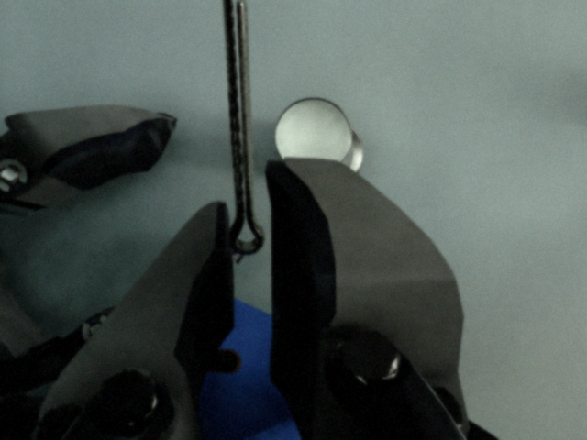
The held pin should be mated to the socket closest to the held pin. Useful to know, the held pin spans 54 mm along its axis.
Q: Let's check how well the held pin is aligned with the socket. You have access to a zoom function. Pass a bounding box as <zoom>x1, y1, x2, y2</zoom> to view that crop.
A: <zoom>40, 120, 340, 420</zoom>
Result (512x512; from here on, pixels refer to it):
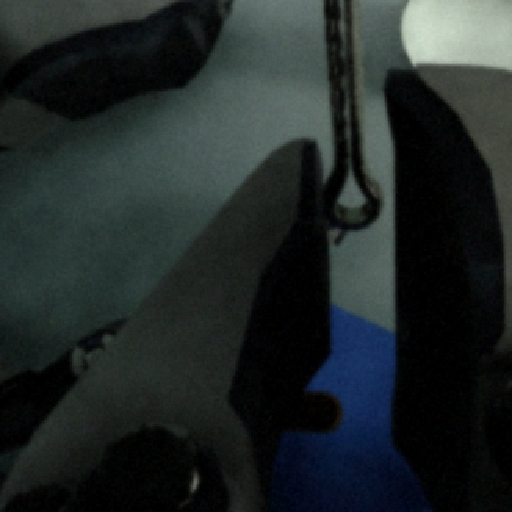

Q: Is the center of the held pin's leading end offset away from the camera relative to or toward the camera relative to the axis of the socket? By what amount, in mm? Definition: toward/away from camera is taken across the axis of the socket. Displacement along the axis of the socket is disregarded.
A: 2 mm away

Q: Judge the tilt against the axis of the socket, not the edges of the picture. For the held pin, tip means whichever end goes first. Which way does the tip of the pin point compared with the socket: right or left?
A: Right

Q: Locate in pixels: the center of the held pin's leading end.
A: (353, 227)

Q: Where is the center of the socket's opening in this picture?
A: (298, 410)

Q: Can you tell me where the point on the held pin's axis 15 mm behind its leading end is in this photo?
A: (348, 121)

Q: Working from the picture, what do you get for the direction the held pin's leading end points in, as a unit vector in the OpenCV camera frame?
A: [0.00, 0.85, 0.53]

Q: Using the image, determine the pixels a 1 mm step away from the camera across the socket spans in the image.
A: 5.4

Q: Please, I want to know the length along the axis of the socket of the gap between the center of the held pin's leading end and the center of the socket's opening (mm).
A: 30

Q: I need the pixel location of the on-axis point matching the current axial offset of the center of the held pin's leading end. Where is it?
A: (322, 234)

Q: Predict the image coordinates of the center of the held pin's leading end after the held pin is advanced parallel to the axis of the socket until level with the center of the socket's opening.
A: (326, 402)
